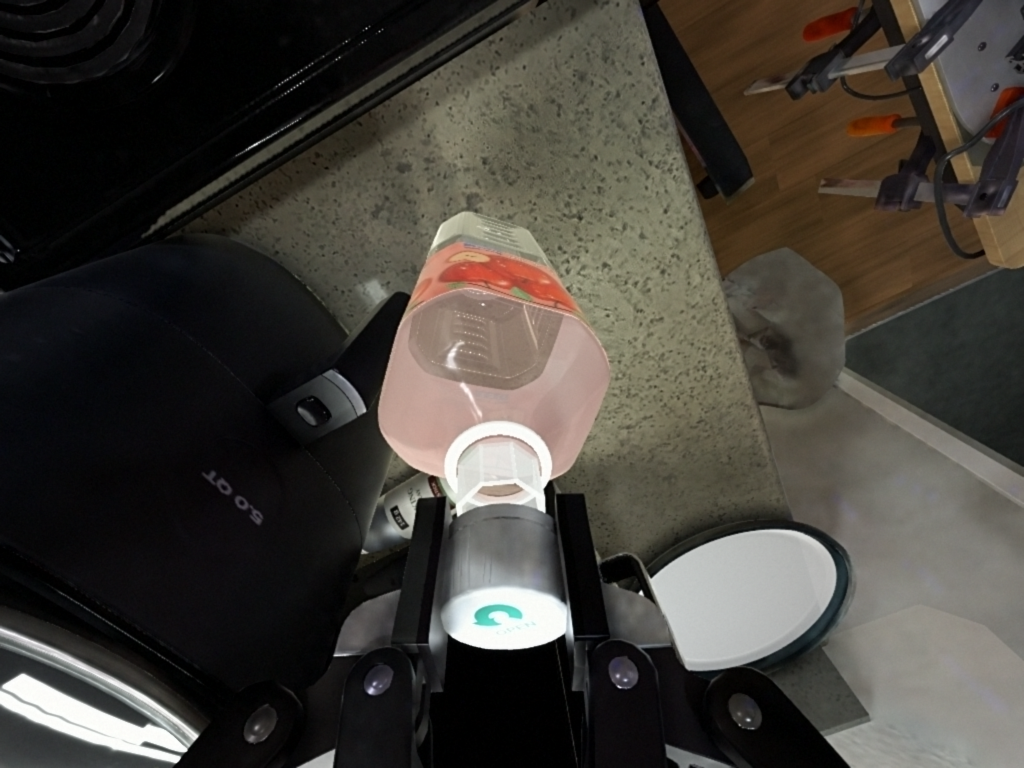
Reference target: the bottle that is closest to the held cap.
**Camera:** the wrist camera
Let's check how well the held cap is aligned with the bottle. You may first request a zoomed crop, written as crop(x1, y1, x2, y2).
crop(390, 460, 660, 730)
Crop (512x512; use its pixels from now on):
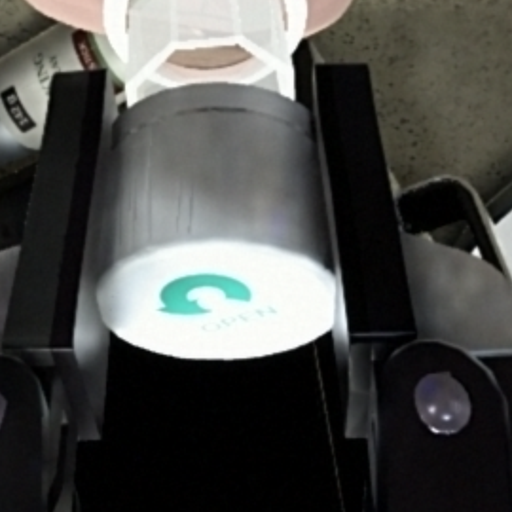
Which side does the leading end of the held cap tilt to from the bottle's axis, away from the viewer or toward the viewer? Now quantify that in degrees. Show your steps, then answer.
If it were straight, the held cap would be seen about 46° from end-on
It's seen about 56° from end-on
Its back end leans 56 - 46 = 10° away from the viewer, so its leading end points toward the viewer
So: Toward, 10°
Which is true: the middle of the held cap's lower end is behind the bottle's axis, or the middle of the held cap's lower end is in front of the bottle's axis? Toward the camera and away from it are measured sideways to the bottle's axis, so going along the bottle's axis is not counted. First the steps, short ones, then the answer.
Leading end at (217, 153), bottle at (212, 105)
Gap along the axis ≈ 5.2 mm
Pushed straight on, it lands at (215, 125)
Its miss has a component of 20.4 px away from the viewer
Scale that way ≈ 5.31 px/mm
Offset = 20.4 / 5.31 = 3.8 mm
So: Behind
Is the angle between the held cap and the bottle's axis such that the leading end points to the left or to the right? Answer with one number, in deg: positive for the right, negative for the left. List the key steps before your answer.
Leading end at (217, 153)
20 mm back along its center line: (217, 300)
If it were straight, that would be at (228, 281)
The difference has a component of 12.9 px to the left
At about 8.43 px/mm, that's 12.9 / 8.43 = 1.5 mm
Its back end leans asin(1.5 / 20) = 4° that way, so its leading end points to the right
So: 4
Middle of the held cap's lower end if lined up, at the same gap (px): (214, 132)
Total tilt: 11°
